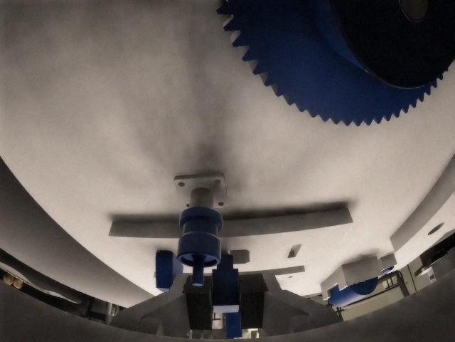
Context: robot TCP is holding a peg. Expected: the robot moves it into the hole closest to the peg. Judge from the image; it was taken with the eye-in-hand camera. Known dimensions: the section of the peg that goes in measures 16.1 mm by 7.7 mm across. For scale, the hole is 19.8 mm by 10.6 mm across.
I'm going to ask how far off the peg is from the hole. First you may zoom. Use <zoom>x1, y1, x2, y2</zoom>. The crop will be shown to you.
<zoom>170, 220, 270, 320</zoom>
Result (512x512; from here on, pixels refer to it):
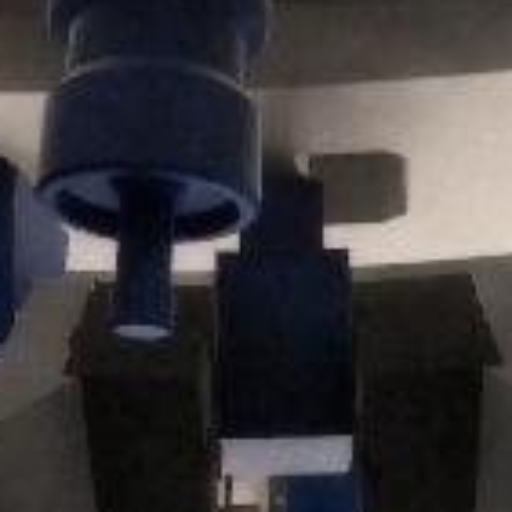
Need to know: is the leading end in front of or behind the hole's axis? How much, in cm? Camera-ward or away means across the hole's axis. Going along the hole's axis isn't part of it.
0.15 cm in front
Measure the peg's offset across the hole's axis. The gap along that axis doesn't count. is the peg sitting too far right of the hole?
no
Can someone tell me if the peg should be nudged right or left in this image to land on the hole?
It should be nudged right.
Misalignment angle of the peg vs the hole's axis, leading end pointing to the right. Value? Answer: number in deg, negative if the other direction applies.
-0.5
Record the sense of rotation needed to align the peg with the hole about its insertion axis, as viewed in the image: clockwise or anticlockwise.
anticlockwise
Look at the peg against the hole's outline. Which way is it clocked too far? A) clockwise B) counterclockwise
A
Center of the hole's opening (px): (355, 192)
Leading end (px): (281, 207)
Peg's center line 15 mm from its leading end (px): (284, 351)
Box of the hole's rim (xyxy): [297, 152, 408, 226]
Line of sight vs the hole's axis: 68.4 degrees
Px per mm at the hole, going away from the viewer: 3.6
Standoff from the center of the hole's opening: 0.20 cm
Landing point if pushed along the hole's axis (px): (281, 189)
